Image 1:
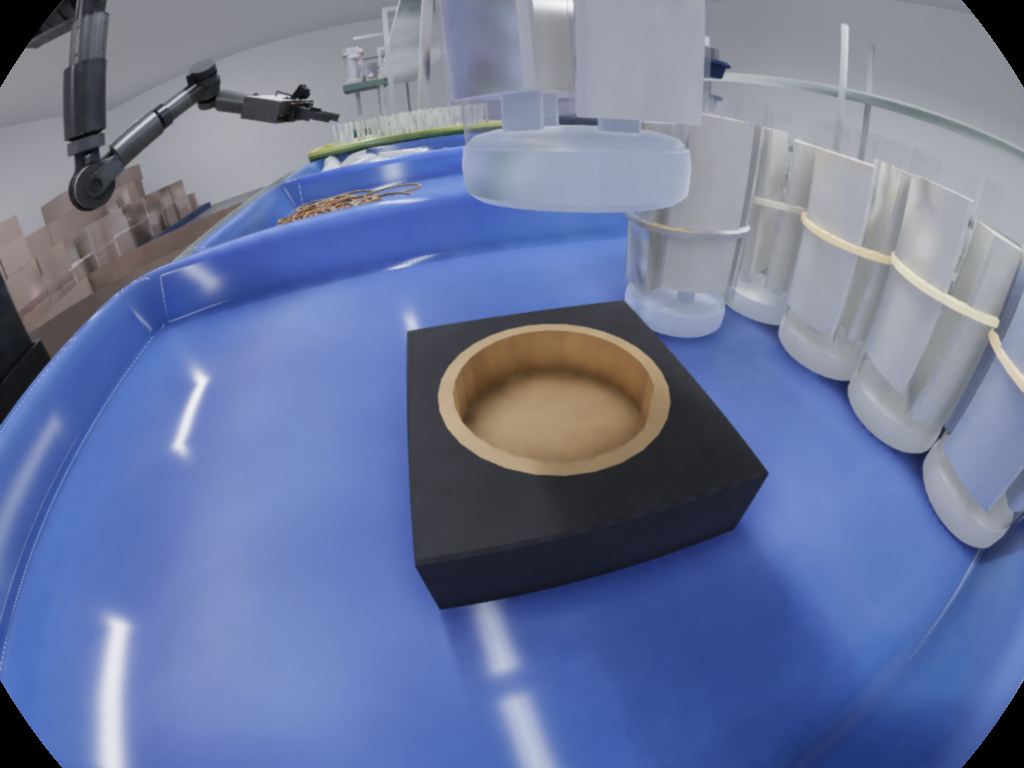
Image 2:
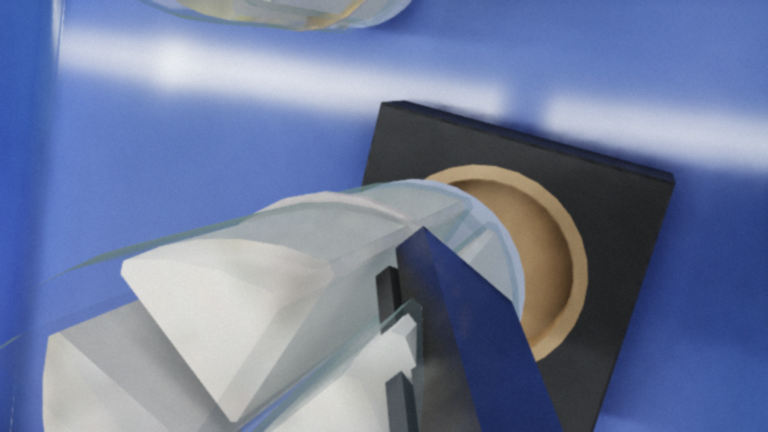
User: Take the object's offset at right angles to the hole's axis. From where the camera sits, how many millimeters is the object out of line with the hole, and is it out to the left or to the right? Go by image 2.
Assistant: 3.0 mm, to the left

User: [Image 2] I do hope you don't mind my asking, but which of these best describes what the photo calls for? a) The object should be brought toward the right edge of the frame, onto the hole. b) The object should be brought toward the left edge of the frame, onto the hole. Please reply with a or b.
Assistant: a

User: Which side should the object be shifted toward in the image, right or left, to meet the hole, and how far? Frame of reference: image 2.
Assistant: Right, 3.0 mm

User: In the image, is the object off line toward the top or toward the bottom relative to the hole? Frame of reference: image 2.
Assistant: Toward the top

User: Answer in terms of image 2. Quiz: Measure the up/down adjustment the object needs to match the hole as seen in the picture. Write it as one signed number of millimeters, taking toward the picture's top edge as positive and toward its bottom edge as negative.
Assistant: -6.0 mm
